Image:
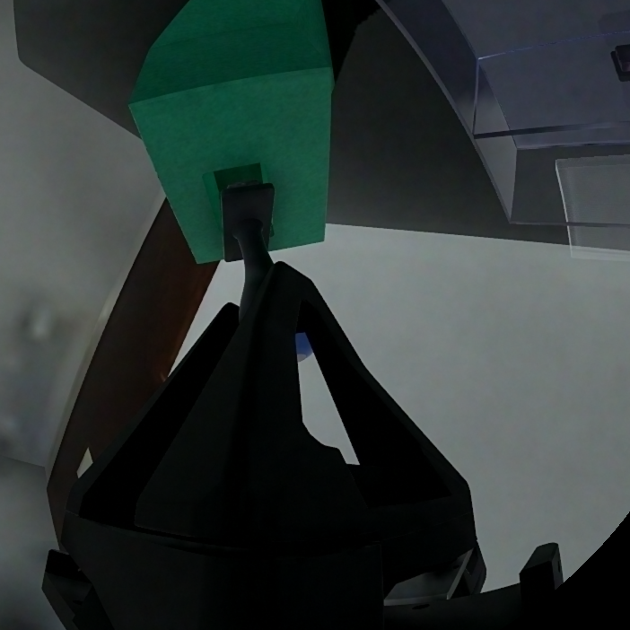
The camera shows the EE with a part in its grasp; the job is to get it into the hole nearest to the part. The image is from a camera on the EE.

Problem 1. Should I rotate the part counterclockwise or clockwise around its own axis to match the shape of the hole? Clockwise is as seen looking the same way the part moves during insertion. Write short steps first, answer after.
Across its leading end, its midline runs from x=227, y=215 to x=258, y=211
Matched to the hole, that would run from x=227, y=217 to x=258, y=209
So it's rolled about 9° clockwise
Final answer: Counterclockwise
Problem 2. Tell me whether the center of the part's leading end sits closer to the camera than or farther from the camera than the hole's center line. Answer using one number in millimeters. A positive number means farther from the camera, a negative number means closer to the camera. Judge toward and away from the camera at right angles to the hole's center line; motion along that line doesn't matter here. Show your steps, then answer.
Leading end at x=242, y=213, hole at x=242, y=208
Gap along the axis ≈ 2.3 mm
Pushed straight in, it lands at x=242, y=209
Its miss has a component of 0.3 px farther from the camera
Scale that way ≈ 1.73 px/mm
Offset = 0.3 / 1.73 = 0.2 mm
Final answer: 0.2
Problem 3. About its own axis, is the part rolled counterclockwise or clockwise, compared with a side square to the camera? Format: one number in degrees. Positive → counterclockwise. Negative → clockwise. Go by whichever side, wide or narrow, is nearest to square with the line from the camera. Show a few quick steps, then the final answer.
Across its leading end, its midline runs from x=227, y=215 to x=258, y=211
Square to the camera, that would run from x=227, y=218 to x=258, y=208
So it's rolled about 12° clockwise
Final answer: -12
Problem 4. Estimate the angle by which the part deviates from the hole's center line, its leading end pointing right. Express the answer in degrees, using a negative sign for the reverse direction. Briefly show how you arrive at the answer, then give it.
Leading end at x=242, y=213
30 mm back along its center line: x=262, y=277
If it were straight, that would be at x=252, y=279
The difference has a component of 10.1 px right
At about 3.0 px/mm, that's 10.1 / 3.0 = 3.4 mm
Its tail end leans asin(3.4 / 30) = 7° that way, so its leading end points left
Final answer: -7
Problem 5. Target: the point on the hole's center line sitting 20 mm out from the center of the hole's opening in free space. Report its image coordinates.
x=248, y=249
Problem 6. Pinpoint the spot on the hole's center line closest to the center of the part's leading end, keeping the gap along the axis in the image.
x=242, y=213
